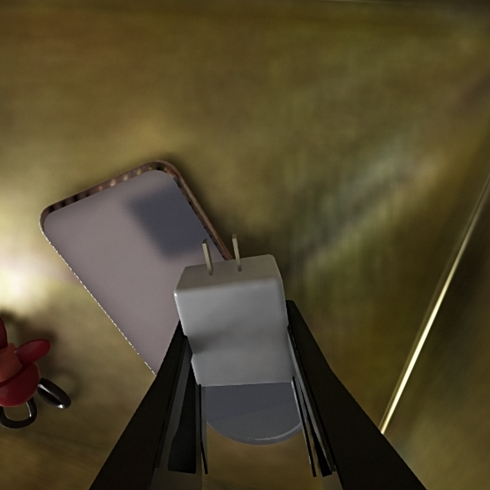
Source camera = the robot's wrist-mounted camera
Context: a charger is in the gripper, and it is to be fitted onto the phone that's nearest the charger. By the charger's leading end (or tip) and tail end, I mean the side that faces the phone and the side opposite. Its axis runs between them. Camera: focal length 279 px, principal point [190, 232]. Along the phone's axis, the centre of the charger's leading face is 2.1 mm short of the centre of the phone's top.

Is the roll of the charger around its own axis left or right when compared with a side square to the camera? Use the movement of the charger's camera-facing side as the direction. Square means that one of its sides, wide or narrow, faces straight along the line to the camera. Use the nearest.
Left

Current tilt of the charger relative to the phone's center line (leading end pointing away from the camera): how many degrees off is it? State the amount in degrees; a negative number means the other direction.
0

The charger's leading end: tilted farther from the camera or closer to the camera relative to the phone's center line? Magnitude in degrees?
0°

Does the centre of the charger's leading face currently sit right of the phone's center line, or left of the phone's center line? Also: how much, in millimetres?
Right, 29.6 mm

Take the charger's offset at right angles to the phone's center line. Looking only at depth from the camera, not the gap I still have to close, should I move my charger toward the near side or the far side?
Toward the far side.
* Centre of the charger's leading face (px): [235, 304]
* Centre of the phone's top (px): [173, 309]
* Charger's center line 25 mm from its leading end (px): [235, 338]
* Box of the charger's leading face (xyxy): [183, 252, 286, 349]
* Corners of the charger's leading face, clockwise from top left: [183, 265], [272, 252], [286, 342], [203, 349]
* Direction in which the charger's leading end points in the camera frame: [0.15, -0.29, 0.95]
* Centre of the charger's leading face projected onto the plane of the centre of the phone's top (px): [235, 302]
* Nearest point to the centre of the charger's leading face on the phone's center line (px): [172, 311]
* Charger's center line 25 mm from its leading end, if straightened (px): [234, 338]
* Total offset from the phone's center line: 32.1 mm
